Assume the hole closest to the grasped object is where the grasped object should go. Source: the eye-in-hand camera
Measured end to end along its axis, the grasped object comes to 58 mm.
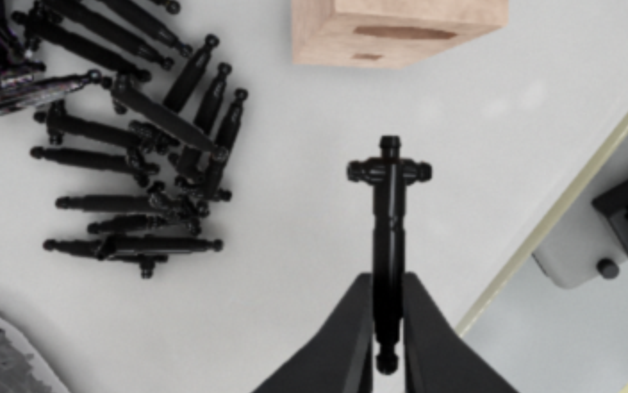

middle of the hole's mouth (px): (405, 33)
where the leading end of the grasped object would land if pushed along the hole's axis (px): (390, 32)
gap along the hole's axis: 25.2 mm

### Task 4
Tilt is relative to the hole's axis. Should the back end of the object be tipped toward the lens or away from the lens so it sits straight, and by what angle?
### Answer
Away from the lens, 3.9°

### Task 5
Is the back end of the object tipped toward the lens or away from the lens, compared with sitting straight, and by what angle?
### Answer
Toward the lens, 3.9°
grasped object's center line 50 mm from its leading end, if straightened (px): (389, 333)
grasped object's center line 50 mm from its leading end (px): (387, 338)
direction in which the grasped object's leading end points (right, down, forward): [0.01, -1.00, 0.01]
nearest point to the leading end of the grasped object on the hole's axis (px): (405, 136)
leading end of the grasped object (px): (390, 136)

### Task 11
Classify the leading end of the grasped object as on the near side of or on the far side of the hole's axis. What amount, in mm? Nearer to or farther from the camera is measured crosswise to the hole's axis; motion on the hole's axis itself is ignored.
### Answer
near side, 0.6 mm
